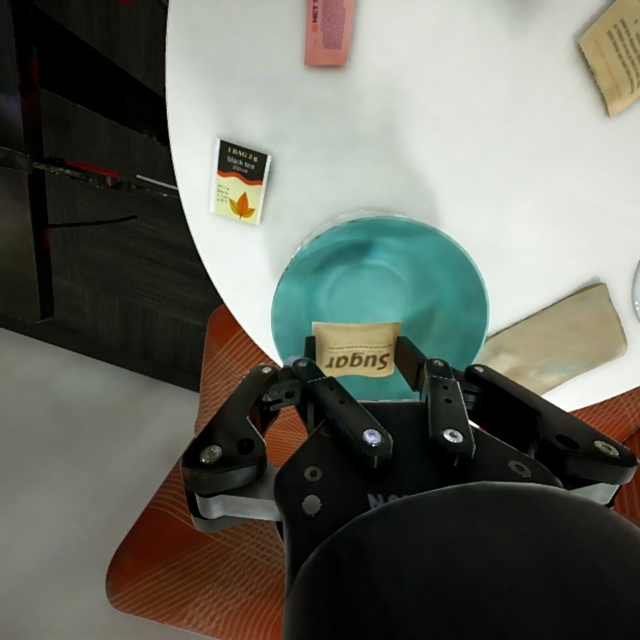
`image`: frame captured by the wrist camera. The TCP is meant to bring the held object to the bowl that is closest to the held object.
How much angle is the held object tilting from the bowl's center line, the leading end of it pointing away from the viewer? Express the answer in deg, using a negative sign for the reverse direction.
0.1
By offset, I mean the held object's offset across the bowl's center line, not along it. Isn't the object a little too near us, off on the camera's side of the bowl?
No
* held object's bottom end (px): (354, 352)
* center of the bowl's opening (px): (374, 331)
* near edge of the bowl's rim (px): (357, 220)
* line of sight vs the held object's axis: 30.1°
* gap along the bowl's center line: 20 mm
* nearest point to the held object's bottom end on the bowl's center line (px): (377, 343)
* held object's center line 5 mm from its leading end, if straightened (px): (354, 356)
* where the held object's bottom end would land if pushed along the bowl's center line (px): (353, 340)
